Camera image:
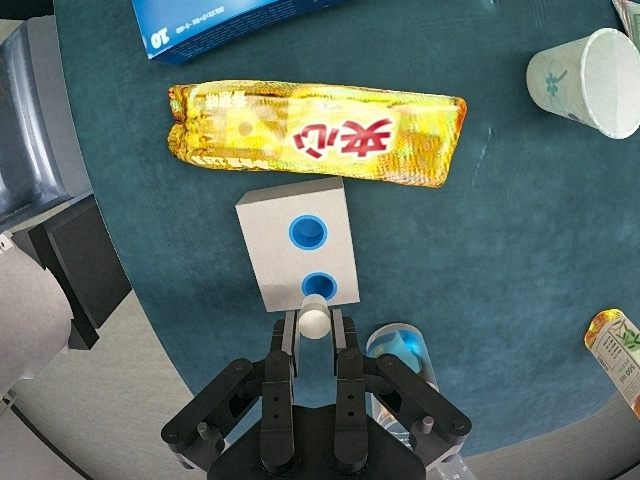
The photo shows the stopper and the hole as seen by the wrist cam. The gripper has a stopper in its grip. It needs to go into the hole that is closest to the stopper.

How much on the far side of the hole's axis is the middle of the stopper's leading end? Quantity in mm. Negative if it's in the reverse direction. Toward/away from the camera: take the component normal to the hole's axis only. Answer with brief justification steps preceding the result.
Leading end at (314, 304), hole at (319, 287)
Gap along the axis ≈ 31.0 mm
Pushed straight in, it lands at (316, 280)
Its miss has a component of 6.9 px towards the camera
Scale that way ≈ 1.07 px/mm
Offset = 6.9 / 1.07 = 6.4 mm
So: -6.4
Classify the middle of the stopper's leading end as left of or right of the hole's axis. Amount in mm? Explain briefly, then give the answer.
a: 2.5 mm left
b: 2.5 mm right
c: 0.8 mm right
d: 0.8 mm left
Leading end at (314, 304), hole at (319, 287)
Gap along the axis ≈ 31.0 mm
Pushed straight in, it lands at (316, 280)
Its miss has a component of 3.2 px left
Scale that way ≈ 1.28 px/mm
Offset = 3.2 / 1.28 = 2.5 mm
So: a
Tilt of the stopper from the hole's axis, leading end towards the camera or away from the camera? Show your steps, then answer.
If it were straight, the stopper would be seen about 37° from end-on
It's seen about 26° from end-on
Its rear end leans 37 - 26 = 11° towards the camera, so its leading end points away from the camera
So: away
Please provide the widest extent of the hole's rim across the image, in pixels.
29
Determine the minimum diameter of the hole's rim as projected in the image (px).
24
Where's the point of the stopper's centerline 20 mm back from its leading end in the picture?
(314, 317)
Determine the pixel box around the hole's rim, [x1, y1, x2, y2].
[305, 275, 333, 299]
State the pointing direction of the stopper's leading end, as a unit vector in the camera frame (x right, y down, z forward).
[-0.01, -0.25, 0.97]
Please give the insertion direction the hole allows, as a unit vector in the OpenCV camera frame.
[0.04, -0.43, 0.90]
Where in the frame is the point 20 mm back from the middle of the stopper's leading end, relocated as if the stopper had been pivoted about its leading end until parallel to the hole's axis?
(312, 322)
